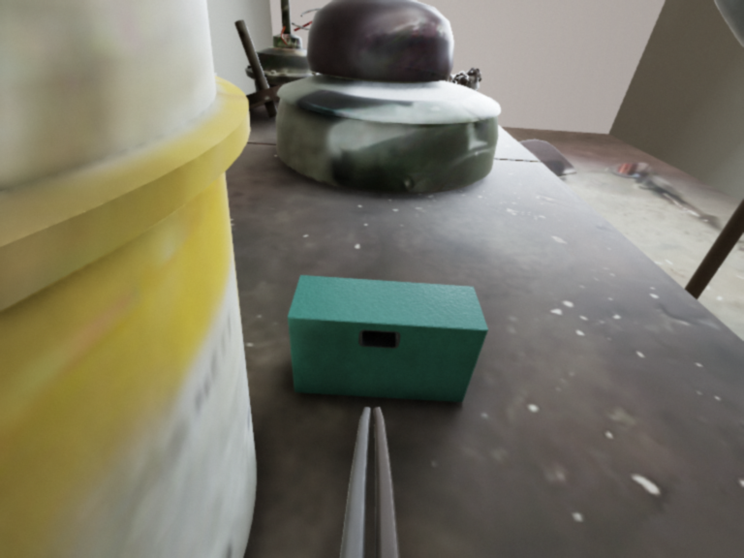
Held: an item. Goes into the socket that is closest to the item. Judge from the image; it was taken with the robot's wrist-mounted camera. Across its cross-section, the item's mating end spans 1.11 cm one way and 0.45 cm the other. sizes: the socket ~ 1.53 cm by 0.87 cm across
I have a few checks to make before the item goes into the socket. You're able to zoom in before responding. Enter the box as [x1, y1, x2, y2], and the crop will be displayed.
[230, 280, 490, 540]
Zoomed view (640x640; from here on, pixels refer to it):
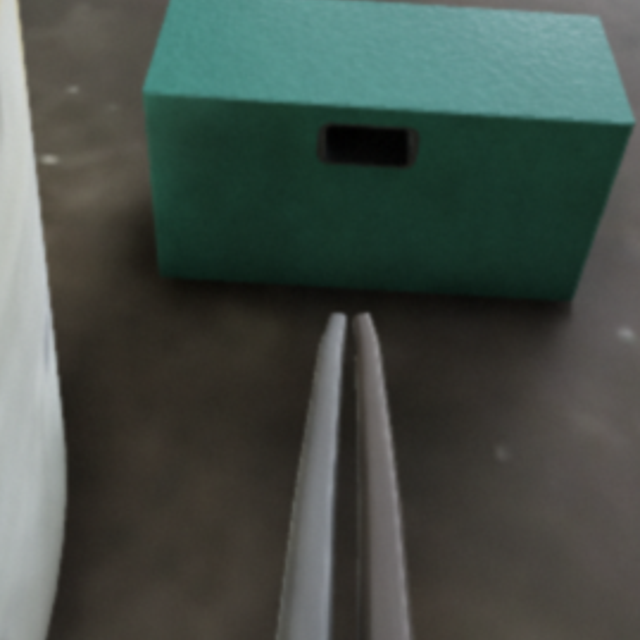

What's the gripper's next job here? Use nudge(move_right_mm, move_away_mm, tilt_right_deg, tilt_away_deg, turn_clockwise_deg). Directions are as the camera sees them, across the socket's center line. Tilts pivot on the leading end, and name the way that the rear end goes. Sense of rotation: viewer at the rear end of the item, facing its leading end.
nudge(2.4, 1.3, -1, -1, 3)

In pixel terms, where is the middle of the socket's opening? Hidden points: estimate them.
(367, 146)

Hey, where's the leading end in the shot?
(350, 317)

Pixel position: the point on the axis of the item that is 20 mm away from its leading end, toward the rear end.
(348, 464)

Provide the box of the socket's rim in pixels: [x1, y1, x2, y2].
[321, 124, 415, 166]

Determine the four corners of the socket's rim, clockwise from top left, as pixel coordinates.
(324, 124), (415, 130), (409, 166), (321, 161)

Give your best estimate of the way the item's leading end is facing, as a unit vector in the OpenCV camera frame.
[0.01, -0.60, 0.80]

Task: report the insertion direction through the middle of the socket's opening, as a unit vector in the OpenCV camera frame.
[0.02, -0.59, 0.81]

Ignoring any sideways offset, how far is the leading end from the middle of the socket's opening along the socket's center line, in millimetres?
34 mm

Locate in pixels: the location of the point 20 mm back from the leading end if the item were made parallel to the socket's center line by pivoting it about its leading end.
(347, 462)

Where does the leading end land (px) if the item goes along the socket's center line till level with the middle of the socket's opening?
(353, 140)
